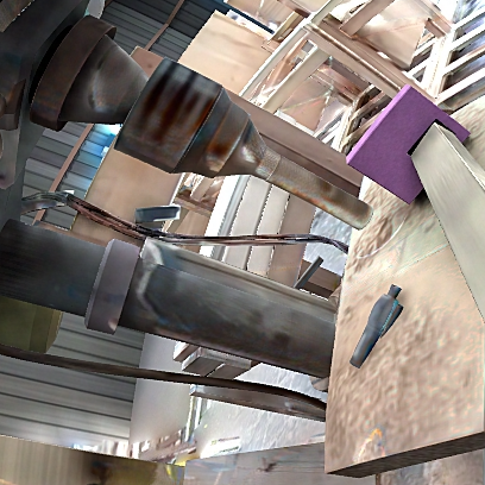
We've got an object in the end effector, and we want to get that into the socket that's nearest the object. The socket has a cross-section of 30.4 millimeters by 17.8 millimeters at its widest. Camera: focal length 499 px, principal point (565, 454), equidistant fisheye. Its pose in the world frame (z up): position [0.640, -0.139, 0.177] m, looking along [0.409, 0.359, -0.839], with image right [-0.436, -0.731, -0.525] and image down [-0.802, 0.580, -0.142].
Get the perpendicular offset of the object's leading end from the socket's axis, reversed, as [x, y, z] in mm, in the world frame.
[0.0, -0.4, -0.1]
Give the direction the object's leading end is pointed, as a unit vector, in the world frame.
[0.98, 0.04, -0.17]
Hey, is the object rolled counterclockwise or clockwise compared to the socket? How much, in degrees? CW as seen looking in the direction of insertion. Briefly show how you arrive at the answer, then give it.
Across its leading end, its midline runs from (419, 161) to (443, 127)
Matched to the socket, that would run from (417, 160) to (445, 128)
So it's rolled about 7° counterclockwise
So: Counterclockwise, 7°
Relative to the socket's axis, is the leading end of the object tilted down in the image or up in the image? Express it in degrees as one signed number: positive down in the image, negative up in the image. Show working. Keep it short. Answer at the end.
Leading end at (431, 144)
50 mm back along its center line: (444, 165)
If it were straight, that would be at (446, 159)
The difference has a component of 6.1 px down in the image
At about 1.64 px/mm, that's 6.1 / 1.64 = 3.7 mm
Its tail end leans asin(3.7 / 50) = 4° that way, so its leading end points up in the image
So: -4
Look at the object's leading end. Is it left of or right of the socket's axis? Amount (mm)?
Left, 0.4 mm
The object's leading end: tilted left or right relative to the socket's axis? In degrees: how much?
Right, 2°
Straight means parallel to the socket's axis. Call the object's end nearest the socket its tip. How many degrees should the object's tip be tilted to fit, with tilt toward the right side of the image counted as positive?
-2°
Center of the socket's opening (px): (431, 143)
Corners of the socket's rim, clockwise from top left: (436, 118), (456, 133), (426, 168), (405, 153)
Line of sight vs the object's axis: 17°
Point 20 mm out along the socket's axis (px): (436, 148)
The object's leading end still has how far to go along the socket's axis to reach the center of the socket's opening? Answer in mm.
Can't tell exactly when looking along the axis: roughly 0 to 29 mm. A side view would help.
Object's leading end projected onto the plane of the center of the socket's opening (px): (430, 143)
